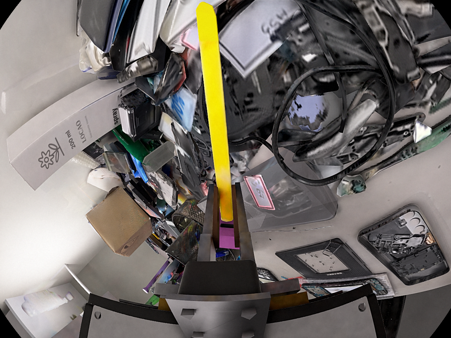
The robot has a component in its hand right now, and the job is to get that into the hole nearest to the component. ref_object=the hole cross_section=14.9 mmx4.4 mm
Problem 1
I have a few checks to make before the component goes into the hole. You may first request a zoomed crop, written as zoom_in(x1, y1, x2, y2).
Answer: zoom_in(180, 180, 280, 280)
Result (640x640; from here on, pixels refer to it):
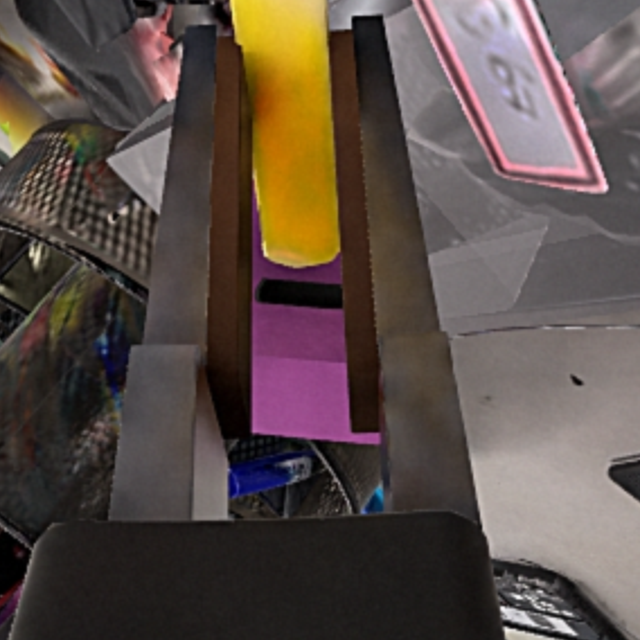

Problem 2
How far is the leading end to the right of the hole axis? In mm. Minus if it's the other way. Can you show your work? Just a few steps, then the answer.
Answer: Leading end at (304, 265), hole at (306, 294)
Gap along the axis ≈ 12.0 mm
Pushed straight in, it lands at (310, 306)
Its miss has a component of 2.6 px to the right
Scale that way ≈ 6.39 px/mm
Offset = 2.6 / 6.39 = 0.4 mm
Answer: 0.4

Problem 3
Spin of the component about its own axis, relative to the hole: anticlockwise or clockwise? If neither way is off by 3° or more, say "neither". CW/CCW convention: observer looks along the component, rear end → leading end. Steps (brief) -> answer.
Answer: Across its leading end, its midline runs from (278, 266) to (331, 264)
Matched to the hole, that would run from (278, 263) to (331, 267)
So it's rolled about 8° anticlockwise
Answer: Anticlockwise

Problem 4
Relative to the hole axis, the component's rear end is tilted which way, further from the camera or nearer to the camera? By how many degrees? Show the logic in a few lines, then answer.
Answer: If it were straight, the component would be seen about 33° from end-on
It's seen about 34° from end-on
Its rear end leans 34 - 33 = 1° further from the camera, so its leading end points nearer to the camera
Answer: Further, 1°

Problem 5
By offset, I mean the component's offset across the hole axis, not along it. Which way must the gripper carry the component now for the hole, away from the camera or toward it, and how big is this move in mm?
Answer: Away from the camera, 2.3 mm.

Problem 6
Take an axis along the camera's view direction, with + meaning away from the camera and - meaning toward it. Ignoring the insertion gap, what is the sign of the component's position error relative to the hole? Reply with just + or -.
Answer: -
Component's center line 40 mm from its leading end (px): (284, 85)
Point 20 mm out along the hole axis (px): (296, 223)
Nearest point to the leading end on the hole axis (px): (300, 253)
